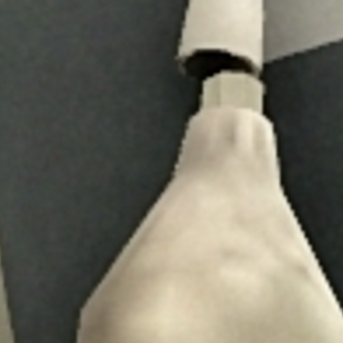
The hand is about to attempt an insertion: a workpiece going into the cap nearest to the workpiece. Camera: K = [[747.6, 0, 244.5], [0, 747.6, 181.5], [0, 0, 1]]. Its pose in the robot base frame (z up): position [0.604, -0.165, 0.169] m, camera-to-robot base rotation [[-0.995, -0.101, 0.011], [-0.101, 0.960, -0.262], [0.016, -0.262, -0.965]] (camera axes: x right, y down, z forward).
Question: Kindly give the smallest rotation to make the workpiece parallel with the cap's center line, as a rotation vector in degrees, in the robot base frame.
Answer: [-8, 0, -2]
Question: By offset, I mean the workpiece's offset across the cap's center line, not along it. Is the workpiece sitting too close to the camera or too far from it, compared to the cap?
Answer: Too far
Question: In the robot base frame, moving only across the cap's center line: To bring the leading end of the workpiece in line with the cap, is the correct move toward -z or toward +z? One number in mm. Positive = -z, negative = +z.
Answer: -2.5
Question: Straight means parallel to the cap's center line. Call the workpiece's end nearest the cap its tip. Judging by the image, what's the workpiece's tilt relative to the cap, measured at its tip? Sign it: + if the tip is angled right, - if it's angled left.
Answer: -1.9°
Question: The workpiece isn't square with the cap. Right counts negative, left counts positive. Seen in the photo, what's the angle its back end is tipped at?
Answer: -1.9°
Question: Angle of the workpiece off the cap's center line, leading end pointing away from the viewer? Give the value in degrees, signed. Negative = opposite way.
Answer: 8.4
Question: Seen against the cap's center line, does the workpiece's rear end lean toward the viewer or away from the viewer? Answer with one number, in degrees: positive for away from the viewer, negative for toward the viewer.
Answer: -8.4
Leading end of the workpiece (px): [233, 89]
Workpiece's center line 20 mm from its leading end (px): [226, 183]
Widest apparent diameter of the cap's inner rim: 71 px
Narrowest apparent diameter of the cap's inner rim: 32 px
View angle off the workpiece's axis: 56.4°
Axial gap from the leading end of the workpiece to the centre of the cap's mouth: 2.6 mm
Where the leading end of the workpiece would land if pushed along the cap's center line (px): [234, 76]
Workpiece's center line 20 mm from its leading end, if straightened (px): [221, 189]
